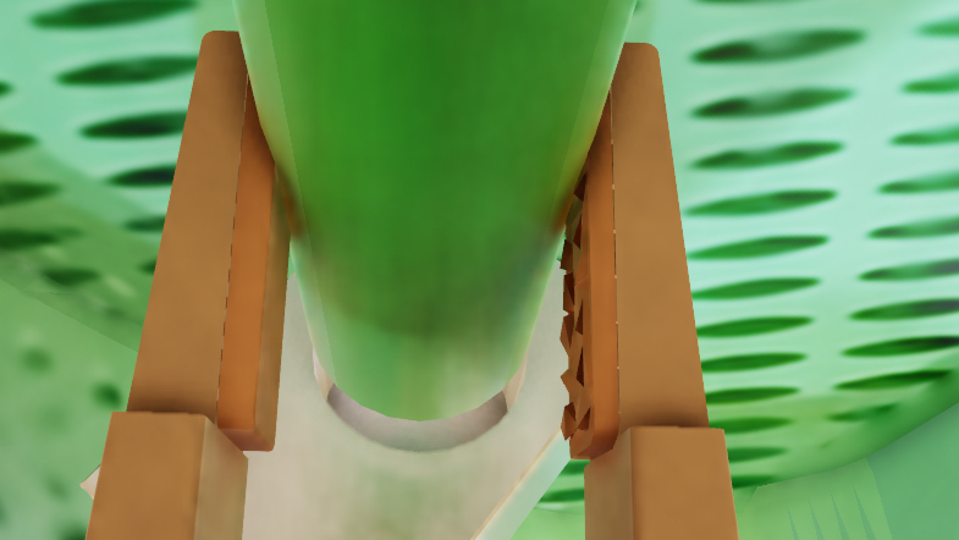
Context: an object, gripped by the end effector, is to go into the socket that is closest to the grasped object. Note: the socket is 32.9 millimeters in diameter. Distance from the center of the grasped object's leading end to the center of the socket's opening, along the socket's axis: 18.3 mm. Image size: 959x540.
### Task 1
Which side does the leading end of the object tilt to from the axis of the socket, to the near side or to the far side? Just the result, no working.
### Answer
far side

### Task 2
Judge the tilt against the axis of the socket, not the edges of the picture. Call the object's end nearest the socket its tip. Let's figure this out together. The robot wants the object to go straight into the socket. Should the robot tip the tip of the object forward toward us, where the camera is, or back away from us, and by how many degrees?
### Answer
Forward toward us, 4 degrees.

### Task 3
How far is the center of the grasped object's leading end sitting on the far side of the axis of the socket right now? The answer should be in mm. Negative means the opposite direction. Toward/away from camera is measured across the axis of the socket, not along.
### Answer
-3.7

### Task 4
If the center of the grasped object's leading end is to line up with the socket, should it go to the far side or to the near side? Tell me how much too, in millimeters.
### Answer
3.7 mm to the far side

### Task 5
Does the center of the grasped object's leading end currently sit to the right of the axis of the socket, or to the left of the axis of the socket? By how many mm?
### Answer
0.2 mm left

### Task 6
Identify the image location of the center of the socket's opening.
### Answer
[420, 351]

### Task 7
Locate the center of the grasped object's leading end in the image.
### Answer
[420, 314]

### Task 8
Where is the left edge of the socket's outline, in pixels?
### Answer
[312, 345]

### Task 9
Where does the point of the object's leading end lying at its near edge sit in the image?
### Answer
[414, 421]

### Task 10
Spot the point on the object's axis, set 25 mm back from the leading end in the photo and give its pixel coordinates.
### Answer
[424, 218]

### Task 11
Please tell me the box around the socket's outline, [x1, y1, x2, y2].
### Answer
[312, 260, 527, 452]

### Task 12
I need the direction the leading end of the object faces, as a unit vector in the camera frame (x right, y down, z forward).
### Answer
[-0.01, 0.39, 0.92]

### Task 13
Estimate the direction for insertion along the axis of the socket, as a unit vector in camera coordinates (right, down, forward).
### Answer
[-0.03, 0.45, 0.89]

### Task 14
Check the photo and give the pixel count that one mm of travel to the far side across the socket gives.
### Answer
5.8

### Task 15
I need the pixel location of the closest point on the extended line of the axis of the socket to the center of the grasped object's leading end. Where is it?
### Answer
[423, 290]

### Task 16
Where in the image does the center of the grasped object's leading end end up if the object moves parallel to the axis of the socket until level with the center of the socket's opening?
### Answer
[417, 372]
